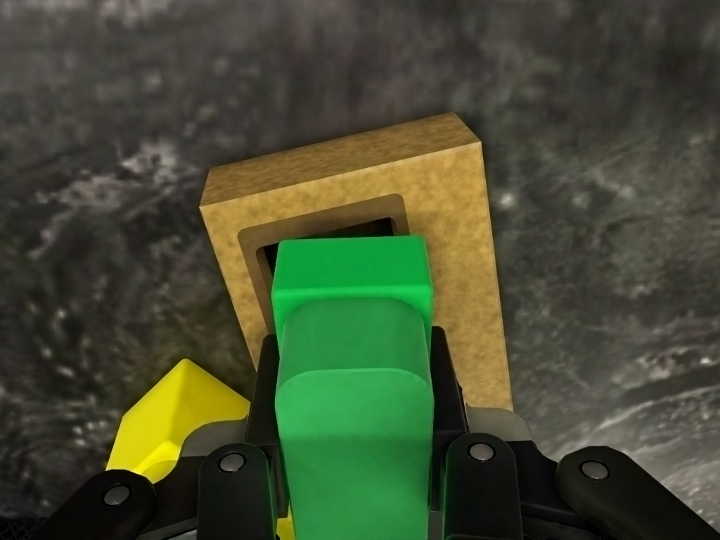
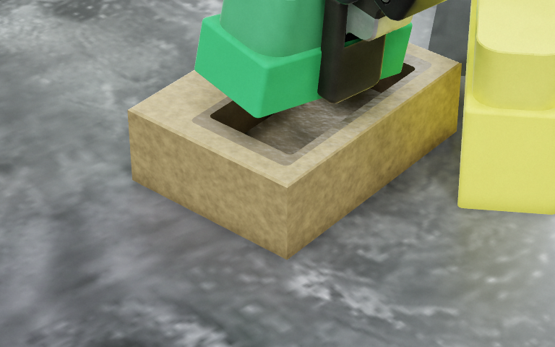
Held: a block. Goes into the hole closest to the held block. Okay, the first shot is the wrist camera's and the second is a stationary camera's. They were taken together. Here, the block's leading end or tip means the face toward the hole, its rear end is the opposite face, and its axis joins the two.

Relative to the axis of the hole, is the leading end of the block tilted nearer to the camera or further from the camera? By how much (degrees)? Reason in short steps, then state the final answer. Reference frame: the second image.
If it were straight, the block would be seen about 58° from end-on
It's seen about 60° from end-on
Its rear end leans 60 - 58 = 2° further from the camera, so its leading end points nearer to the camera
=> 2° nearer
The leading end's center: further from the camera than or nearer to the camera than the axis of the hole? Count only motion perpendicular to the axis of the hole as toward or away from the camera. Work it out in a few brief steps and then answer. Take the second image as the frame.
The second image: leading end at (299, 70), hole at (314, 91)
The first image: leading end at (356, 346), hole at (352, 344)
Let g be the gap along the axis, d the offset away from the second image's camera, and s the offset to the right in the second image
s ≈ -5.0 mm
In the second image it looks 6.6 mm out along the axis: 0.84 g + 0.54 d = 6.6
In the first image it looks 0.8 mm across the axis (right is positive): 0.67 d - 0.74 s = 0.8
Solving: g = 10.6 mm, d = -4.3 mm
=> nearer
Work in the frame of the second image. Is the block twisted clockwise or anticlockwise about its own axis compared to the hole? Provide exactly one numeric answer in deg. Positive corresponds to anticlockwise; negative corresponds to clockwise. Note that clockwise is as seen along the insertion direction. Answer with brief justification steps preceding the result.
Across its leading end, its midline runs from (267, 47) to (332, 95)
Matched to the hole, that would run from (262, 49) to (338, 92)
So it's rolled about 9° clockwise
=> -9
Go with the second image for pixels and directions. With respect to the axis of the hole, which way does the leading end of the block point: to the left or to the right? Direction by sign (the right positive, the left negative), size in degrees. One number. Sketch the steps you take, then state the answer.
Leading end at (299, 70)
20 mm back along its center line: (311, 16)
If it were straight, that would be at (300, 16)
The difference has a component of 11.2 px to the right
At about 3.2 px/mm, that's 11.2 / 3.2 = 3.5 mm
Its rear end leans asin(3.5 / 20) = 10° that way, so its leading end points to the left
=> -10
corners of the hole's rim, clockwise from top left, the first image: (253, 248), (394, 215), (435, 424), (317, 451)
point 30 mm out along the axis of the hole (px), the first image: (365, 419)
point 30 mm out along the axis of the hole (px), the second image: (316, 11)
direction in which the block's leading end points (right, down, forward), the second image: [-0.17, 0.81, 0.56]
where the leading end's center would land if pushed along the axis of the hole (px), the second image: (299, 98)
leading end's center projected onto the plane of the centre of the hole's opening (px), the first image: (352, 323)
